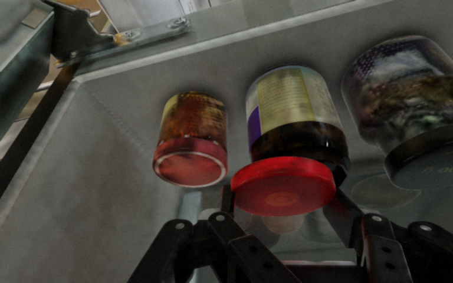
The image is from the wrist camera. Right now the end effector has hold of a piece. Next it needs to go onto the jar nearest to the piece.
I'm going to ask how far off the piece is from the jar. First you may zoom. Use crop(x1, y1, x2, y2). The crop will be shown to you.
crop(170, 30, 380, 240)
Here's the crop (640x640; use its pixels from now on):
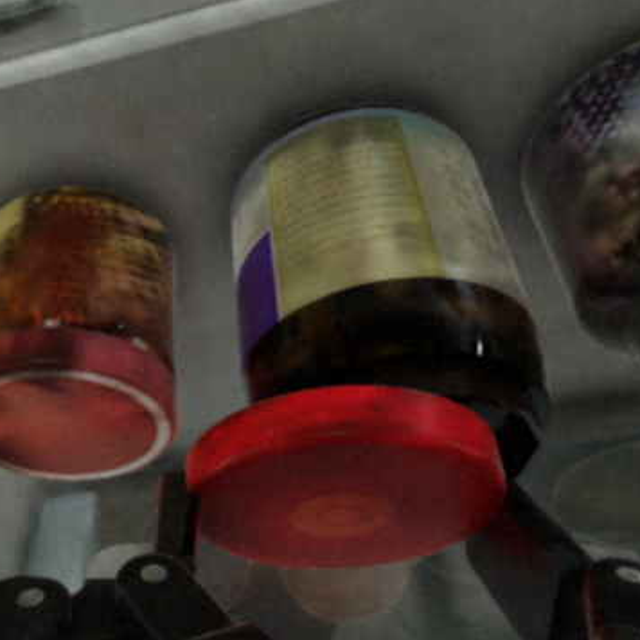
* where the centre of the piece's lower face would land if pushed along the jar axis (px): (334, 456)
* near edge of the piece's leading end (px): (314, 387)
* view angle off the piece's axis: 63 degrees
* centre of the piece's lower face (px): (335, 467)
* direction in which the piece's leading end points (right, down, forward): [0.02, -0.80, 0.60]

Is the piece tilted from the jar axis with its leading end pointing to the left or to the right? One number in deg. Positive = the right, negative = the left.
1

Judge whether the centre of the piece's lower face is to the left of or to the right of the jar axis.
left

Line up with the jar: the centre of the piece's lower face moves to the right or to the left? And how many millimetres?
right, 14.4 mm
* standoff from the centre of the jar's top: 2.6 mm

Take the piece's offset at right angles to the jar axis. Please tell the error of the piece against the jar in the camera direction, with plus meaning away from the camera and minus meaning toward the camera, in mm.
-8.6 mm

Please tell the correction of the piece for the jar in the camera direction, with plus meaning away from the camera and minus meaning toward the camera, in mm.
+8.6 mm
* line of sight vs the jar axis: 64 degrees
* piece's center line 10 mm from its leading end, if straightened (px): (342, 511)
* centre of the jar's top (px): (405, 465)
